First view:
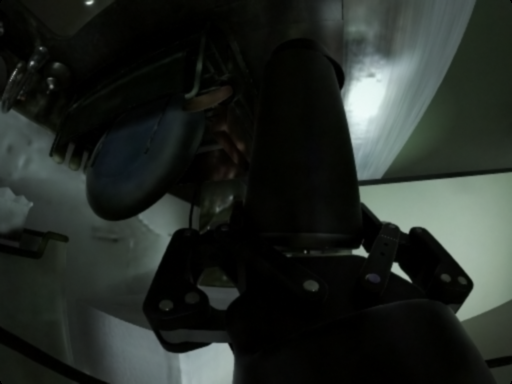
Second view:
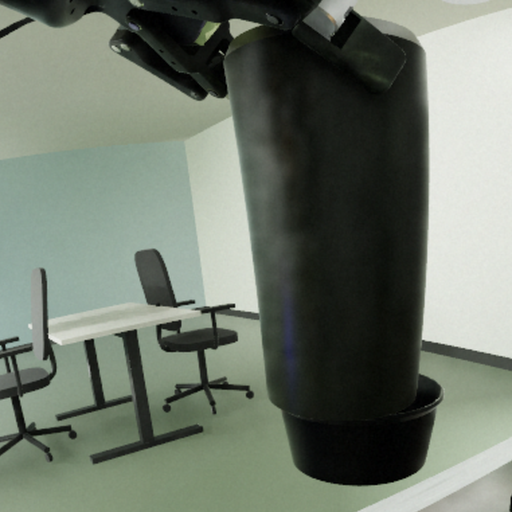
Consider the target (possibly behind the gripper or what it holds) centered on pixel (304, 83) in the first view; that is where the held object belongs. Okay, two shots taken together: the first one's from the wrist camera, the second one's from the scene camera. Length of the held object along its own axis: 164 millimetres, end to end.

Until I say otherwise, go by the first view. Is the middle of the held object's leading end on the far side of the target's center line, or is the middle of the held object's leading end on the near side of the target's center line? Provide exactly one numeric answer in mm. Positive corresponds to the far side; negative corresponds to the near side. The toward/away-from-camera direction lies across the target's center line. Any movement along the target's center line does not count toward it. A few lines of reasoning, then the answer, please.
The first view: leading end at (298, 76), target at (304, 83)
The second view: leading end at (341, 391), target at (359, 389)
Let g be the gap along the axis, d the offset away from the first view's camera, and s the offset to the right in the first view
s ≈ -4.1 mm
In the first view it looks -8.2 mm out along the axis: 0.71 g + 0.7 d + 0.01 s = -8.2
In the second view it looks -0.7 mm out along the axis: 0.96 g + 0.2 d + 0.21 s = -0.7
Solving: g = 3.3 mm, d = -15.0 mm
Answer: -15.0
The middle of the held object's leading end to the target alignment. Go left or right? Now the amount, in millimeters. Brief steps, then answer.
Leading end at (298, 76), target at (304, 83)
Gap along the axis ≈ 3.3 mm
Pushed straight in, it lands at (298, 74)
Its miss has a component of 4.0 px left
Scale that way ≈ 0.98 px/mm
Offset = 4.0 / 0.98 = 4.1 mm
Answer: 4.1 mm right
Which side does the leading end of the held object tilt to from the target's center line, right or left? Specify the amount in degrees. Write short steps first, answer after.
Leading end at (298, 76)
50 mm back along its center line: (301, 115)
If it were straight, that would be at (305, 116)
The difference has a component of 3.9 px left
At about 1.16 px/mm, that's 3.9 / 1.16 = 3.4 mm
Its tail end leans asin(3.4 / 50) = 4° that way, so its leading end points right
Answer: 4° right
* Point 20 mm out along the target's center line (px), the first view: (306, 97)
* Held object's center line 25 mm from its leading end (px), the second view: (341, 339)
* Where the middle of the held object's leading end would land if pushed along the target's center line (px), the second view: (342, 397)
